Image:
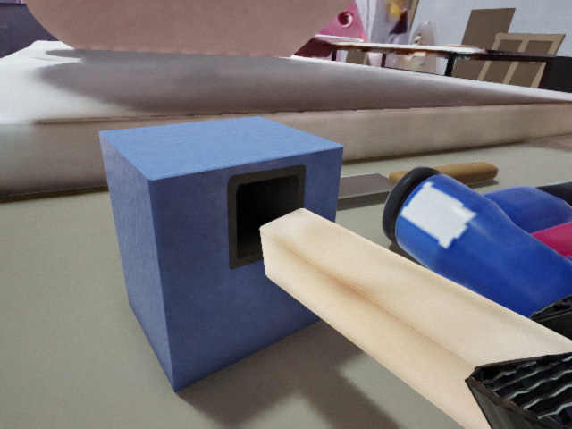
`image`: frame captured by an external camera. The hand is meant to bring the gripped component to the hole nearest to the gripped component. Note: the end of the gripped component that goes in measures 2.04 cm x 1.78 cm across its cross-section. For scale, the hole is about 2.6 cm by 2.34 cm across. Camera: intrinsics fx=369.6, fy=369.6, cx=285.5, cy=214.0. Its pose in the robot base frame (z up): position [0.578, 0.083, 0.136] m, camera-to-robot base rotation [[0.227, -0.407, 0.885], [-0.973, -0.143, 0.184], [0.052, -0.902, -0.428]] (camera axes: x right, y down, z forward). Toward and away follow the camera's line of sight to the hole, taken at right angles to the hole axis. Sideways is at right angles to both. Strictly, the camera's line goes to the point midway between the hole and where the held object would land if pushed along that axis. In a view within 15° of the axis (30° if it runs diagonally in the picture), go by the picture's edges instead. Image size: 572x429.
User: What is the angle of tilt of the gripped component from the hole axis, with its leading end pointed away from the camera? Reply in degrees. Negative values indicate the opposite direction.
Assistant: -3
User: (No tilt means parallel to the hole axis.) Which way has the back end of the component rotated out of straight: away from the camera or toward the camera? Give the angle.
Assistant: Away from the camera, 3°
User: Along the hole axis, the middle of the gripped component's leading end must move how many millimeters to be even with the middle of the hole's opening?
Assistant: 6 mm
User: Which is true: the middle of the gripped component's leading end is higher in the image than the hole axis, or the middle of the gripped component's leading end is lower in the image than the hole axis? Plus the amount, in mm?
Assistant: Lower, 4 mm
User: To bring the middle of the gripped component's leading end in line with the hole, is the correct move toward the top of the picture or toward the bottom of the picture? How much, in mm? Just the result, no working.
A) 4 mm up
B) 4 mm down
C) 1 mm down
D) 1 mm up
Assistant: A
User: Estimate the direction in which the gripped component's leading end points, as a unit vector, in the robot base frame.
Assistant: [0.61, 0.79, 0.00]
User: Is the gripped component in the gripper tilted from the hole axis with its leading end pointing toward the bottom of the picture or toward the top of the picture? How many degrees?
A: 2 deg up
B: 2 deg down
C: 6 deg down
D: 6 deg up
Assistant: B
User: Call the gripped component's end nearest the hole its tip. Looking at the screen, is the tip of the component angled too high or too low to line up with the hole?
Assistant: Too low
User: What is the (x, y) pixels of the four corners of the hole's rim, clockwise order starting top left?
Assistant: (235, 185), (299, 172), (294, 241), (237, 260)
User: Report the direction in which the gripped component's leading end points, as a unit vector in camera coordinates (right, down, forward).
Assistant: [-0.63, -0.37, 0.68]
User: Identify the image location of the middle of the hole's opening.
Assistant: (268, 216)
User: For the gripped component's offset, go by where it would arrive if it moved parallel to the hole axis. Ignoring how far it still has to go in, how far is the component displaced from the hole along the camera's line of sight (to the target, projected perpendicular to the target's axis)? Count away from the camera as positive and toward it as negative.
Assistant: +6 mm
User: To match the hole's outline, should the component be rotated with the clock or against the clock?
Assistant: with
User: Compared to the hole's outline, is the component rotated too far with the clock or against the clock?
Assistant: against
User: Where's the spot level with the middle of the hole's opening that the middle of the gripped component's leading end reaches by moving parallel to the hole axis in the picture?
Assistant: (272, 232)
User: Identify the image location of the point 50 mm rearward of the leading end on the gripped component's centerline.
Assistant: (419, 330)
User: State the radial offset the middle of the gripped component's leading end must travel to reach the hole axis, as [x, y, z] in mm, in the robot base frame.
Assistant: [-1.4, 1.2, 6.5]
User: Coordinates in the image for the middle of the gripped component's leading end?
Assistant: (283, 240)
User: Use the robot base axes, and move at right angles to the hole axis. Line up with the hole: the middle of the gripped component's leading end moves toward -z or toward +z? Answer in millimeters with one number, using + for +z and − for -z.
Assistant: 7
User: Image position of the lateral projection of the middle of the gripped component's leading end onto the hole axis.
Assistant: (279, 223)
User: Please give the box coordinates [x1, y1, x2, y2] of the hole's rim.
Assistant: [235, 172, 299, 260]
